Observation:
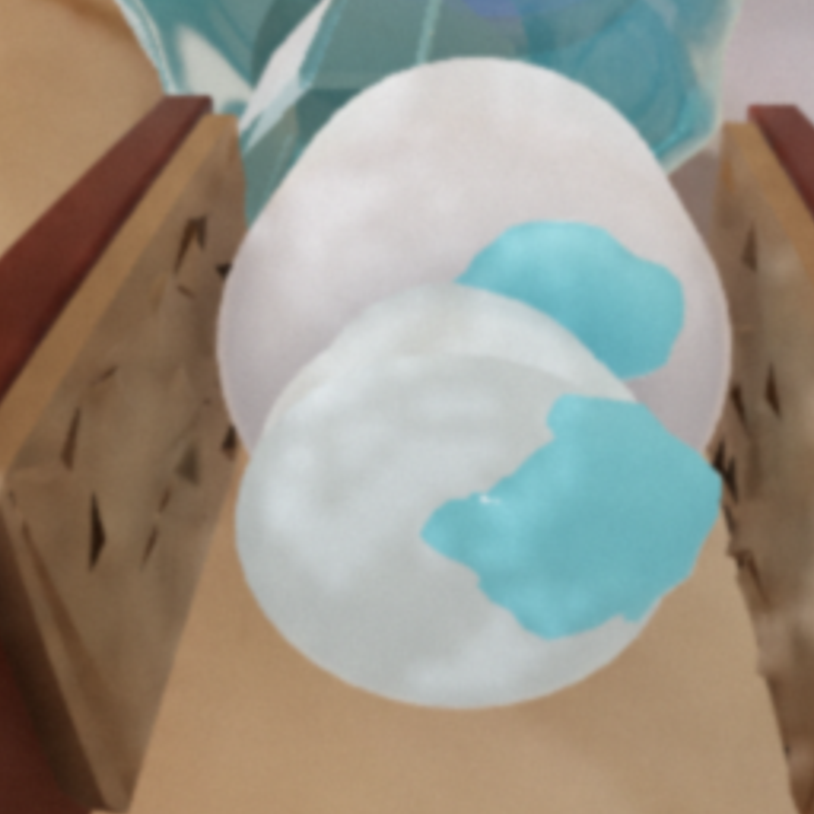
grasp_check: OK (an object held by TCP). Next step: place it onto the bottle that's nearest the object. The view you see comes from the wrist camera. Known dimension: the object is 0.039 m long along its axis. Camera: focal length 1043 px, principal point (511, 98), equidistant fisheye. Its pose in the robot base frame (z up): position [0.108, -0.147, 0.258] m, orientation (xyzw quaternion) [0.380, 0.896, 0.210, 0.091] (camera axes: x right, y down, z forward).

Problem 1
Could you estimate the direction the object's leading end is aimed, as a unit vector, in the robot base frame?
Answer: [0.21, 0.18, -0.96]
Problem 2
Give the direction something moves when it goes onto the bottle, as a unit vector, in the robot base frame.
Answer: [0.00, 0.00, -1.00]
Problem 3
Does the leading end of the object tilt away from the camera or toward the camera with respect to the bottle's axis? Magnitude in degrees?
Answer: 16° away
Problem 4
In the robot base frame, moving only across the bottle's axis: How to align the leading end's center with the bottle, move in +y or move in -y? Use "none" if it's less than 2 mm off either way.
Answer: -y
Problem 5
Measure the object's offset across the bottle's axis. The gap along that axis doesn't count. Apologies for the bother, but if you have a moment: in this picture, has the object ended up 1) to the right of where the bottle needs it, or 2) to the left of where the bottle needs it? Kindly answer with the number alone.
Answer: 1
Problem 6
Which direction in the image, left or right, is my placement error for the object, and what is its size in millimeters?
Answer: Right, 9.0 mm
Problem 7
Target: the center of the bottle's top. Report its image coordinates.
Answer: (371, 203)
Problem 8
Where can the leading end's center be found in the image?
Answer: (478, 258)
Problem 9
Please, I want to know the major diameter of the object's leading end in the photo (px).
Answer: 399
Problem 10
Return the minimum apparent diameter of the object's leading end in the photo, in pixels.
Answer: 374
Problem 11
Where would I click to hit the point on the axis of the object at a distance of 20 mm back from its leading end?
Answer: (473, 370)
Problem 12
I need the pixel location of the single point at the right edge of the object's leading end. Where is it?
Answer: (675, 284)
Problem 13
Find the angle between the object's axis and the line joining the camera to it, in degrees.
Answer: 19
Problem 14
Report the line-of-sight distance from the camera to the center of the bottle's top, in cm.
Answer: 8.6 cm
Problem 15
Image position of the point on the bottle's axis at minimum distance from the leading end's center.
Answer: (361, 251)
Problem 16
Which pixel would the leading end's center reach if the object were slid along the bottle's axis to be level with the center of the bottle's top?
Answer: (481, 209)
